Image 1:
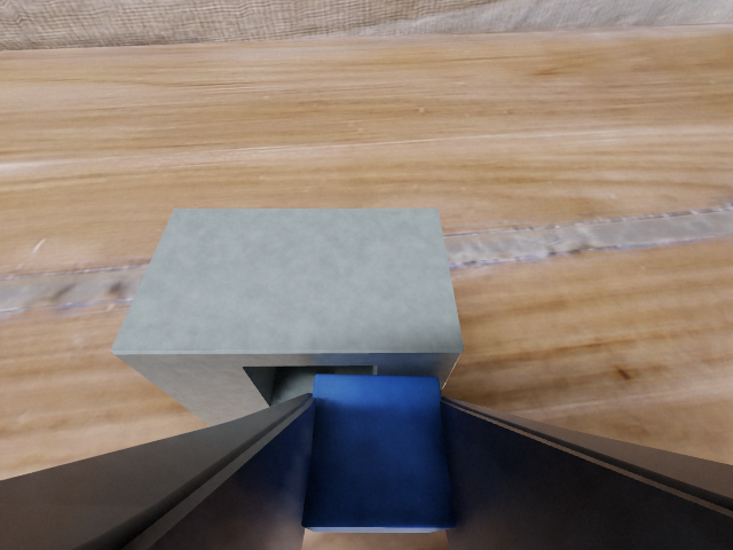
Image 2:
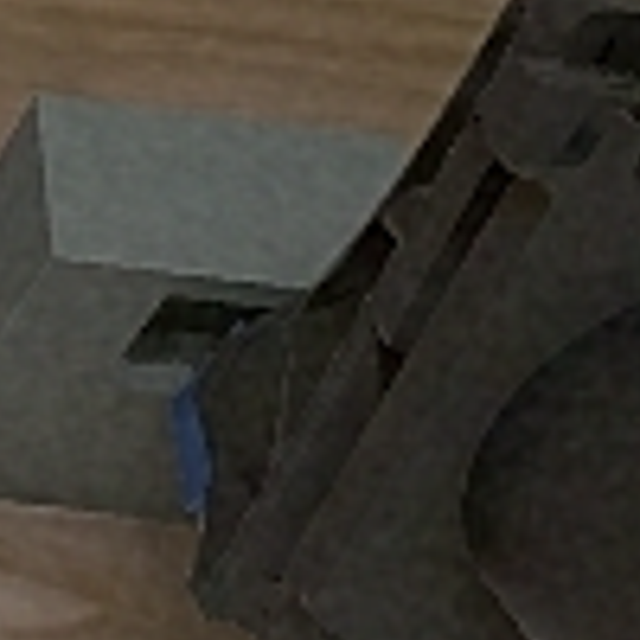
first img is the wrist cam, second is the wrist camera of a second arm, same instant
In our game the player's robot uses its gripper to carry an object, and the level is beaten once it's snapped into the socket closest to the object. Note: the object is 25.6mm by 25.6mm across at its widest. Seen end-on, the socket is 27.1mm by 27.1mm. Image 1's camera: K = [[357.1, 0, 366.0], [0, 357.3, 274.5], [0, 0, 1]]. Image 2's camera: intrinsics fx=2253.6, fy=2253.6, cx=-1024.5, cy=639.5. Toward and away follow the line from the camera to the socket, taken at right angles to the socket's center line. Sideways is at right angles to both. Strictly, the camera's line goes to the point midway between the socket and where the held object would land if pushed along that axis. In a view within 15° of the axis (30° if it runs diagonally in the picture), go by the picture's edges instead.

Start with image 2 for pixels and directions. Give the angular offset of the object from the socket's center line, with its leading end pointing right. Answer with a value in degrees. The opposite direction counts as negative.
0
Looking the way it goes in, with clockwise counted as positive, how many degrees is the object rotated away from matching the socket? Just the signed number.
+2
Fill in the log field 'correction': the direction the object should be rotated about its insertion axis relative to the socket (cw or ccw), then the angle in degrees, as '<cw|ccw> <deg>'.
ccw 2
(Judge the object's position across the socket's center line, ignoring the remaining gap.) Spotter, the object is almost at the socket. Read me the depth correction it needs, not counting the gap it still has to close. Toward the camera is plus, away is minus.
+8.3 mm
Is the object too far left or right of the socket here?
right
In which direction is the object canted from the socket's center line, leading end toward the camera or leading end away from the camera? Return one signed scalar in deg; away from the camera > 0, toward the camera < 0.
1
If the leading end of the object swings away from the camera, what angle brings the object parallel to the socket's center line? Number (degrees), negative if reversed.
-1
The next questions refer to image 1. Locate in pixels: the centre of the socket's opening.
(316, 389)
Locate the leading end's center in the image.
(373, 395)
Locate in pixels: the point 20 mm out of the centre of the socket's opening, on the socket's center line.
(309, 490)
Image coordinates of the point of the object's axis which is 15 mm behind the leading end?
(374, 467)
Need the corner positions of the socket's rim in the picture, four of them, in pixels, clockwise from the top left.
(241, 366), (377, 365), (374, 406), (269, 407)
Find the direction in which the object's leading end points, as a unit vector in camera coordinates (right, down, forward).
[0.00, -0.79, 0.61]
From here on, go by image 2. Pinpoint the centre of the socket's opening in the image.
(207, 350)
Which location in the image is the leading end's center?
(276, 370)
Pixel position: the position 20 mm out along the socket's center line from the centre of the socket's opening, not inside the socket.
(220, 440)
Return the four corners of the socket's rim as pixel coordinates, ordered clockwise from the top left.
(166, 294), (323, 314), (246, 403), (98, 384)
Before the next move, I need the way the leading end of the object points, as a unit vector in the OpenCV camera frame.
[0.16, -0.85, 0.50]
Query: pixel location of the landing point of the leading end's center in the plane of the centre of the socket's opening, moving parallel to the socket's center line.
(275, 366)
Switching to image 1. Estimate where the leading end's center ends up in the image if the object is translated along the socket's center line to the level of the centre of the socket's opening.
(373, 391)
